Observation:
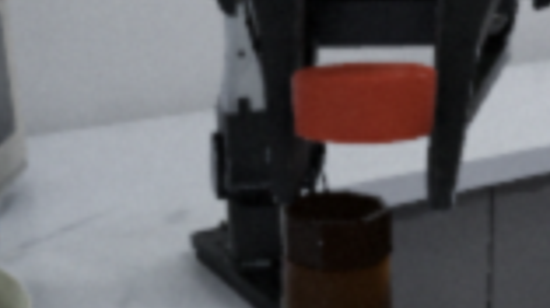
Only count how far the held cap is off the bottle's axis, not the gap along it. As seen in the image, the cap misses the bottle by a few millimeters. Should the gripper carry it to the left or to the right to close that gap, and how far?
To the left, 6.8 mm

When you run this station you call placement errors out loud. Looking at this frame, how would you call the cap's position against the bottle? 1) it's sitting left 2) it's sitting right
2

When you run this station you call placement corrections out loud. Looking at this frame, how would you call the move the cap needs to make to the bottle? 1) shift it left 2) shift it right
1
